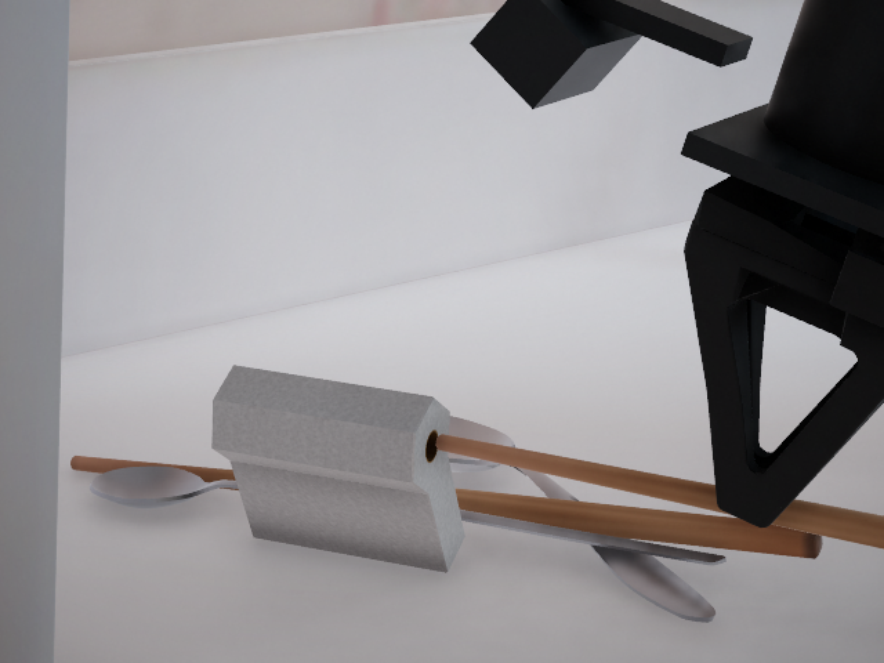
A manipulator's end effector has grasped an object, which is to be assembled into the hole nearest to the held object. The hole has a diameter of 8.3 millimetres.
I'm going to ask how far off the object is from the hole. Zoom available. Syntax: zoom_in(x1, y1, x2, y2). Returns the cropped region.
zoom_in(390, 340, 530, 480)
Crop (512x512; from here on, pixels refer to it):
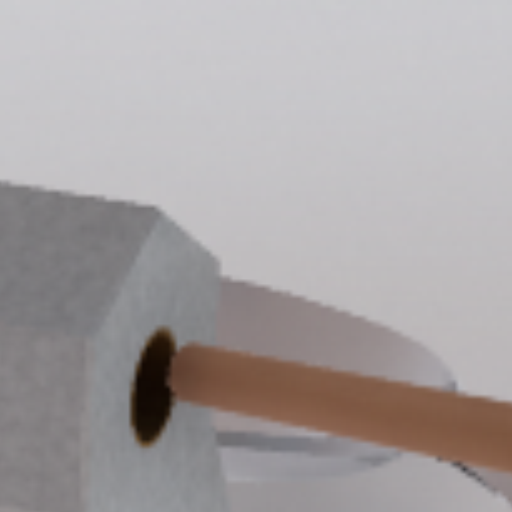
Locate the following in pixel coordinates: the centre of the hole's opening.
(154, 387)
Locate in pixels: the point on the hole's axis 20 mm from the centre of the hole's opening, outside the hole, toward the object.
(400, 428)
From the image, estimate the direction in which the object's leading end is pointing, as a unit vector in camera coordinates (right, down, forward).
[-0.91, -0.17, 0.37]
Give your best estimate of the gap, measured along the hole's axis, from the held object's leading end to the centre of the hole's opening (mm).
2 mm
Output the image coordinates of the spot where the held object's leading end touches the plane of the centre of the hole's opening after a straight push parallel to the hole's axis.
(156, 366)
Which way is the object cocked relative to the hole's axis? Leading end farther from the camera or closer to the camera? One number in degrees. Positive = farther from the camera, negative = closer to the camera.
0
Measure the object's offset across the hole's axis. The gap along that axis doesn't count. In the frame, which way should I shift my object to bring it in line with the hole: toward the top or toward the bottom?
bottom
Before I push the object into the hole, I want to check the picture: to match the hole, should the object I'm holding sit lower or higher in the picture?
lower
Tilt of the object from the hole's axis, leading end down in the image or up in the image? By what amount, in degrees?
up, 2°
